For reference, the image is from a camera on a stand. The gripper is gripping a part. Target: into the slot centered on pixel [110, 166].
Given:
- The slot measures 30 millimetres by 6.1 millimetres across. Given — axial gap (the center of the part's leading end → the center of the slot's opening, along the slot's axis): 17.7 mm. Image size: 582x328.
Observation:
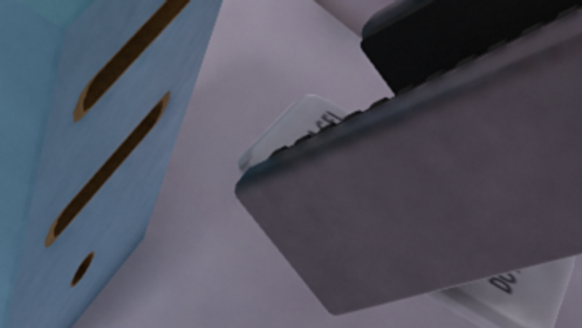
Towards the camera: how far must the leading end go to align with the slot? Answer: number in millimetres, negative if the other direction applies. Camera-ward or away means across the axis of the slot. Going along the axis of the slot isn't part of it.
-7.6
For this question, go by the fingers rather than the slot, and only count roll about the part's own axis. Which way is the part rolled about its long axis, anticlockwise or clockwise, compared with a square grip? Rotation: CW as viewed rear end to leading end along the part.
clockwise
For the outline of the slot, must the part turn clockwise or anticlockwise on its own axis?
anticlockwise
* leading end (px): (266, 128)
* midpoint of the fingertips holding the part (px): (367, 152)
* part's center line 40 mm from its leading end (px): (527, 280)
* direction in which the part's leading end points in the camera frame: [-0.85, -0.52, 0.11]
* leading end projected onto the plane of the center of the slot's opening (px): (156, 62)
